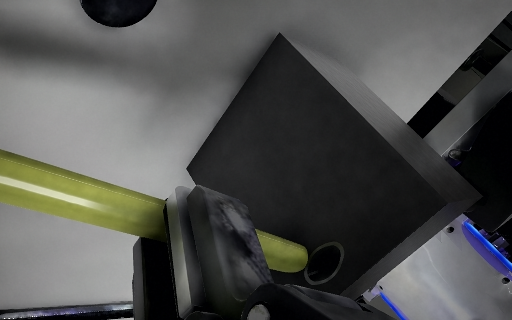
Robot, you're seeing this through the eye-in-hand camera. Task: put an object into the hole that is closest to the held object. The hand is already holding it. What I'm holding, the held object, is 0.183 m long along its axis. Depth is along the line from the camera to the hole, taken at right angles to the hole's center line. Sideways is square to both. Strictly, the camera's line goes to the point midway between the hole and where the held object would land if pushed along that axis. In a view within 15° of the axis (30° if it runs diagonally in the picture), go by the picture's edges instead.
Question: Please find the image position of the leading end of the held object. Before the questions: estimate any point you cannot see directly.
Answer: (300, 261)
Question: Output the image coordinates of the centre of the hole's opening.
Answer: (323, 263)
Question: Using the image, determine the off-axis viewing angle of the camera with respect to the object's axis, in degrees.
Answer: 45.7°
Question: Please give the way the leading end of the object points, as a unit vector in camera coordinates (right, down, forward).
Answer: [0.76, 0.34, 0.55]
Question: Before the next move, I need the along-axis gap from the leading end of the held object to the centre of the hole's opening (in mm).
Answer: 2 mm
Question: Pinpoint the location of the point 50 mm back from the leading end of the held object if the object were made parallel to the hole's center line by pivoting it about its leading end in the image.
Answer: (191, 293)
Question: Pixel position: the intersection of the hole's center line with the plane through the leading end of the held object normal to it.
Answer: (320, 264)
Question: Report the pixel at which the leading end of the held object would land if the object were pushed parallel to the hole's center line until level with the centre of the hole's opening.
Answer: (303, 260)
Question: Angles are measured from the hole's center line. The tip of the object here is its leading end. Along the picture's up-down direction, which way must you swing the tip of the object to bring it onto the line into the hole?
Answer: Upward
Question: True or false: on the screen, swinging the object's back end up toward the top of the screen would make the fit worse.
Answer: True
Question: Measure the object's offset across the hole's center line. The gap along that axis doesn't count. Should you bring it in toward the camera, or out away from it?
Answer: In toward the camera
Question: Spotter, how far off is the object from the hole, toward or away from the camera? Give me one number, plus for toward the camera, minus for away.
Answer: -7 mm
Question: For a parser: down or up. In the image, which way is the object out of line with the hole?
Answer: up
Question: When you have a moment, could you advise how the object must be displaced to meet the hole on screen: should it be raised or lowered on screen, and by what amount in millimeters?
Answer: Lowered, 3 mm
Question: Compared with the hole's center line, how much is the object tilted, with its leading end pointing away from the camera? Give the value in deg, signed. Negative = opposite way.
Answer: -4.7
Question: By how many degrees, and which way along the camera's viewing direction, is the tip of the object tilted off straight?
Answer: 4.7° toward the camera
